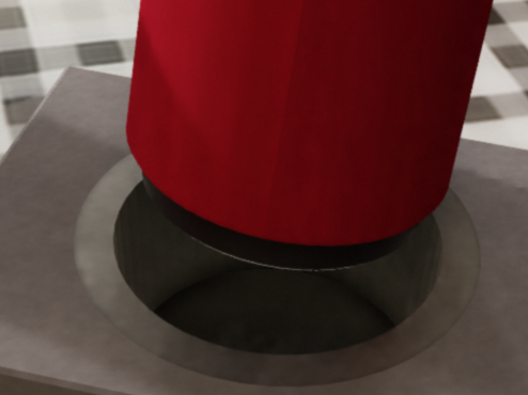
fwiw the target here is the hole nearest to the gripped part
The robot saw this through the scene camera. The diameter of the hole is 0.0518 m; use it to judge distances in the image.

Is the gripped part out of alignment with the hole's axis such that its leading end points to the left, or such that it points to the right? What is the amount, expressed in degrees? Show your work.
Leading end at [283, 188]
20 mm back along its center line: [303, 71]
If it were straight, that would be at [289, 76]
The difference has a component of 14.0 px to the right
At about 6.89 px/mm, that's 14.0 / 6.89 = 2.0 mm
Its upper end leans asin(2.0 / 20) = 6° that way, so its leading end points to the left
Final answer: 6° left

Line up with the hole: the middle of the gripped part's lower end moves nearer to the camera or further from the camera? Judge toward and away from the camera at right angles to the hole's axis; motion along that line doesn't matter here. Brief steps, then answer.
Leading end at [283, 188], hole at [279, 234]
Gap along the axis ≈ 3.9 mm
Pushed straight in, it lands at [282, 207]
Its miss has a component of 27.4 px further from the camera
Scale that way ≈ 4.02 px/mm
Offset = 27.4 / 4.02 = 6.8 mm
Final answer: nearer

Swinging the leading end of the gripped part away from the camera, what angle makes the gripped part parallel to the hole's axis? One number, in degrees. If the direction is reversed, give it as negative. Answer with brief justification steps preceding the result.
If it were straight, the gripped part would be seen about 52° from end-on
It's seen about 58° from end-on
Its upper end leans 58 - 52 = 6° further from the camera, so its leading end points nearer to the camera
Final answer: 6
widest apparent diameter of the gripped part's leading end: 282 px
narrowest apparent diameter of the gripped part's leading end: 151 px
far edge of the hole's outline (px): [285, 137]
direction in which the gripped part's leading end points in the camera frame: [-0.16, 0.71, 0.69]
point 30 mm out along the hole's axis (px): [289, 64]
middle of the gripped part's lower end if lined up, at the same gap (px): [280, 215]
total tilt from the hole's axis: 8°
